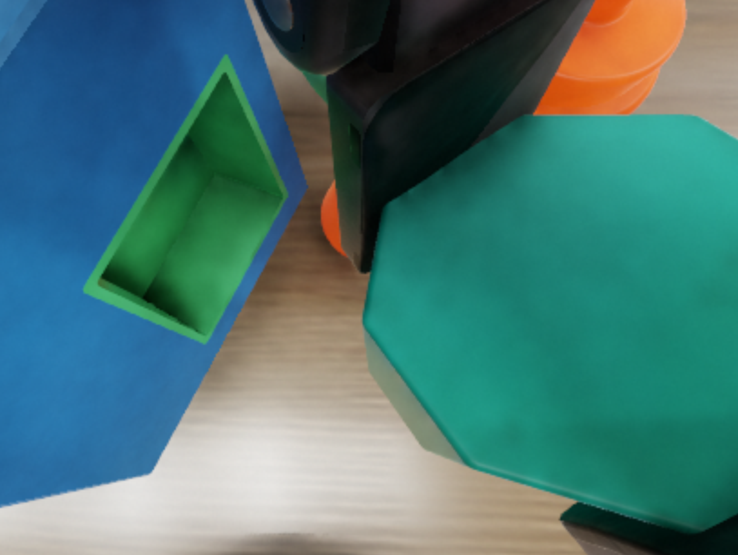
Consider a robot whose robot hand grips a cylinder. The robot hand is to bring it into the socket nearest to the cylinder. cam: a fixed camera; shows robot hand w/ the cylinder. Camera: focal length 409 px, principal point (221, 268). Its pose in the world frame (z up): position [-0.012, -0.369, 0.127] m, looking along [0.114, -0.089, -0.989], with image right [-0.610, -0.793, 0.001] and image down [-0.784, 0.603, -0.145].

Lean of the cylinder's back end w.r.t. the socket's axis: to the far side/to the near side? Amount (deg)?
far side, 5°
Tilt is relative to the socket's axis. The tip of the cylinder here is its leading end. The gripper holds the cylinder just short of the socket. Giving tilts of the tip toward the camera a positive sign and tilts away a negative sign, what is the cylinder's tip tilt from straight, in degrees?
+5°
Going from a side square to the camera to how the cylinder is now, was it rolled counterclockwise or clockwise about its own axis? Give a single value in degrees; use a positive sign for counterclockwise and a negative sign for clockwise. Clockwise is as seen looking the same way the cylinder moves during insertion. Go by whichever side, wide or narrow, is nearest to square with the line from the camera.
-16
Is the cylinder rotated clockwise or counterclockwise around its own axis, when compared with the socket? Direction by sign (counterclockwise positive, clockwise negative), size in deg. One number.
-1
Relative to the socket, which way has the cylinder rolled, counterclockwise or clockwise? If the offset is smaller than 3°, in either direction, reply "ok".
ok
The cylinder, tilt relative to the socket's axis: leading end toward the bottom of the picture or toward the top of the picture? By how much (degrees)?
down, 14°
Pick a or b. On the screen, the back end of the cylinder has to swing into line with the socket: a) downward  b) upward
a
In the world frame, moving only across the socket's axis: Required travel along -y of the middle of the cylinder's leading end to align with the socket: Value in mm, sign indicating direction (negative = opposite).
+2
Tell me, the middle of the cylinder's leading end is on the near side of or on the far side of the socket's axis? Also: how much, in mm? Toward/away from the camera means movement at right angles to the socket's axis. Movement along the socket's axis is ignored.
near side, 3 mm
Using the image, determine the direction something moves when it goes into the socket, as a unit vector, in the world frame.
[0.84, 0.36, -0.41]
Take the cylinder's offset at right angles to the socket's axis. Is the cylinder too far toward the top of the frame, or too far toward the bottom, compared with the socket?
Too far toward the bottom
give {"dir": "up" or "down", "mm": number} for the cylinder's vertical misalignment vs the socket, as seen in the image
{"dir": "down", "mm": 1}
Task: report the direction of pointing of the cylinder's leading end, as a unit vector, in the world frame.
[0.71, 0.59, -0.38]
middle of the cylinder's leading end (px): (374, 303)
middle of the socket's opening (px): (213, 229)
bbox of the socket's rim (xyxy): [95, 69, 283, 336]
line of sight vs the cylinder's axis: 87°
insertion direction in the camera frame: [-0.80, -0.38, 0.47]
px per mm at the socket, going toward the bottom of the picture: 5.1
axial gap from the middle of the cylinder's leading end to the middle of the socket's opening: 33 mm
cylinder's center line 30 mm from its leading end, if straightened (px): (623, 410)
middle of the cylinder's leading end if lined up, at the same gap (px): (378, 299)
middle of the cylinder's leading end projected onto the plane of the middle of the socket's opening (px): (205, 230)
